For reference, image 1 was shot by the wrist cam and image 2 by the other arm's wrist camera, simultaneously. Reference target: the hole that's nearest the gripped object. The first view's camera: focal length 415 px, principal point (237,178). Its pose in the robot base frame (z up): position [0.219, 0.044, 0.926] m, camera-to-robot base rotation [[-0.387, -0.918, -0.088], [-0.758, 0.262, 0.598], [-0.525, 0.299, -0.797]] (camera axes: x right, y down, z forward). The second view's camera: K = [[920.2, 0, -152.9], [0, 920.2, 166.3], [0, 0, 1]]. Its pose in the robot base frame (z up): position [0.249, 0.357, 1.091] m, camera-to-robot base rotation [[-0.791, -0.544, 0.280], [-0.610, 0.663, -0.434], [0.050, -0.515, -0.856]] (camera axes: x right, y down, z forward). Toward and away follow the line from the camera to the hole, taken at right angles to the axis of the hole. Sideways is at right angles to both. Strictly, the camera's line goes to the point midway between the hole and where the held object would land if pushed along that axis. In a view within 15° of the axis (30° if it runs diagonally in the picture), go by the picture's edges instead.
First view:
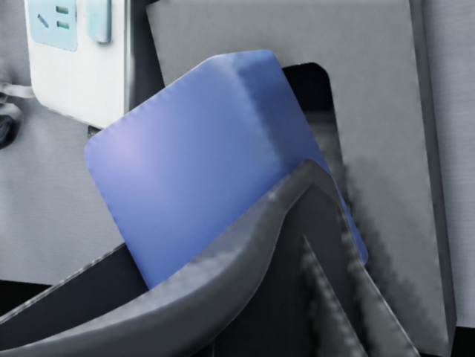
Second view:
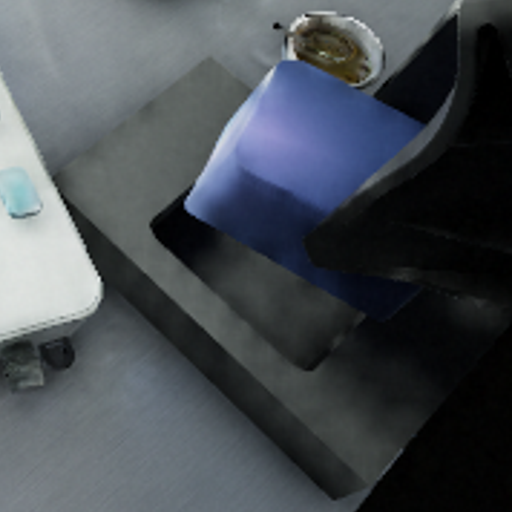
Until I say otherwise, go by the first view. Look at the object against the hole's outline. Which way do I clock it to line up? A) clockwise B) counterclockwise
A

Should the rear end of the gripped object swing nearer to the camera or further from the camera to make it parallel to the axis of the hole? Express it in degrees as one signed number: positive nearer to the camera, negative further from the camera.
-5

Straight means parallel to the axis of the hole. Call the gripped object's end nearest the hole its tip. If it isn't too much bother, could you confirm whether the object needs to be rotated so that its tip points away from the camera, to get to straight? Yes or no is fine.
No

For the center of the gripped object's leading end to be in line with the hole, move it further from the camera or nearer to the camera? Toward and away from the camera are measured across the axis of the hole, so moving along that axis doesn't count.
Further
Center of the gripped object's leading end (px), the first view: (250,183)
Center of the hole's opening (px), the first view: (270,171)
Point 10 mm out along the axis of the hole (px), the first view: (258,178)
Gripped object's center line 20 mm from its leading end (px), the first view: (222,202)
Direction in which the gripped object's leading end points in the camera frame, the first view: [0.45, -0.28, 0.85]
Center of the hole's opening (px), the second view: (270,252)
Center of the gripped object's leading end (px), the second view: (303,212)
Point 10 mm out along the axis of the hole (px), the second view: (282,240)
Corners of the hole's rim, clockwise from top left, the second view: (142,226), (239,144), (401,279), (306,378)
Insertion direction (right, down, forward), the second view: [-0.05, 0.51, 0.86]
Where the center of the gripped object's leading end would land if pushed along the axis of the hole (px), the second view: (274,241)
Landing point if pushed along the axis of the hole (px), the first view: (280,165)
